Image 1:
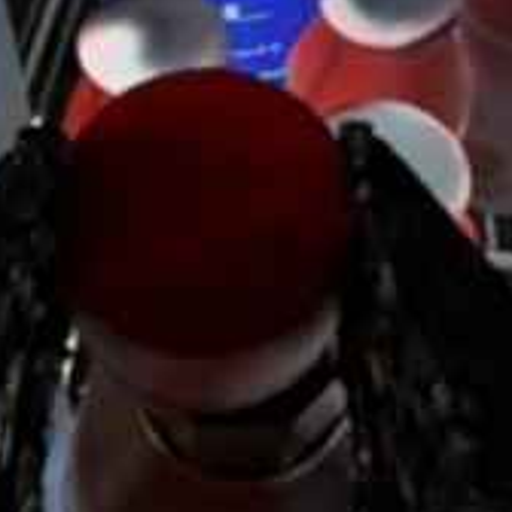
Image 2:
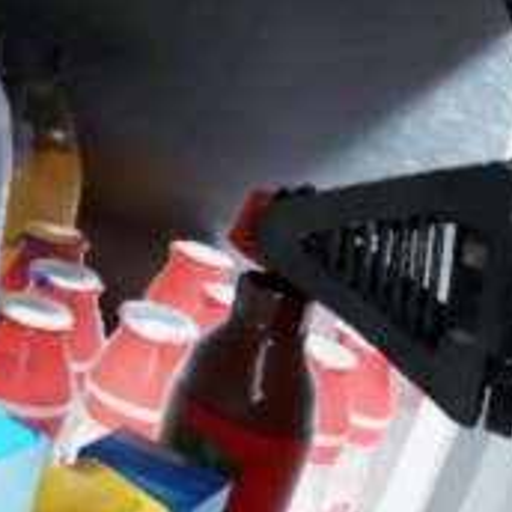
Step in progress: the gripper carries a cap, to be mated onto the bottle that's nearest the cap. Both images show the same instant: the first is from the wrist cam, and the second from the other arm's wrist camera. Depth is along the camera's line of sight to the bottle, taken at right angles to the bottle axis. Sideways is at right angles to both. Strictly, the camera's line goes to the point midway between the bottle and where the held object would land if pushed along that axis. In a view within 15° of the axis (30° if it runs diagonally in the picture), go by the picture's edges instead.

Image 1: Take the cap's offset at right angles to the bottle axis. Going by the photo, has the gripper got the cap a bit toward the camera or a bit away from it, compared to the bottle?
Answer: A bit away from the camera, 3 mm.
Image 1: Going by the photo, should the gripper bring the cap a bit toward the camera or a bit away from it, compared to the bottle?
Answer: A bit toward the camera, 3 mm.
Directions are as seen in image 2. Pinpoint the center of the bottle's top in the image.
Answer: (277, 285)
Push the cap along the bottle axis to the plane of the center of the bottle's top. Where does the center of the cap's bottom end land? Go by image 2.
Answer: (266, 283)
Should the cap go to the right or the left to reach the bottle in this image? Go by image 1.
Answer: The right
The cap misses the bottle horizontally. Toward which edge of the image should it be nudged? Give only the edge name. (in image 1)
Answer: right
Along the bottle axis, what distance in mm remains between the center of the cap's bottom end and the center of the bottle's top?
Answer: 8 mm
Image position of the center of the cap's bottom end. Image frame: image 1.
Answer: (206, 255)
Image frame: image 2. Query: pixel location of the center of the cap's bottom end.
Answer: (272, 258)
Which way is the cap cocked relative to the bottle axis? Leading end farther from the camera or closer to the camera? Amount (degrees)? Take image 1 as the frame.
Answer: farther, 10°
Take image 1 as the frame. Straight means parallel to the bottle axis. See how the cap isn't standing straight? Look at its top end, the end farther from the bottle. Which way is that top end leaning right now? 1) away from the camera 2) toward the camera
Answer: 2
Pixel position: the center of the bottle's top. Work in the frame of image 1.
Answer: (243, 316)
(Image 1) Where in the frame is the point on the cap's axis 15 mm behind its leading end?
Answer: (204, 200)
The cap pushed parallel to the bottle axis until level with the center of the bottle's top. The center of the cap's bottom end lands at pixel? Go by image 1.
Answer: (208, 293)
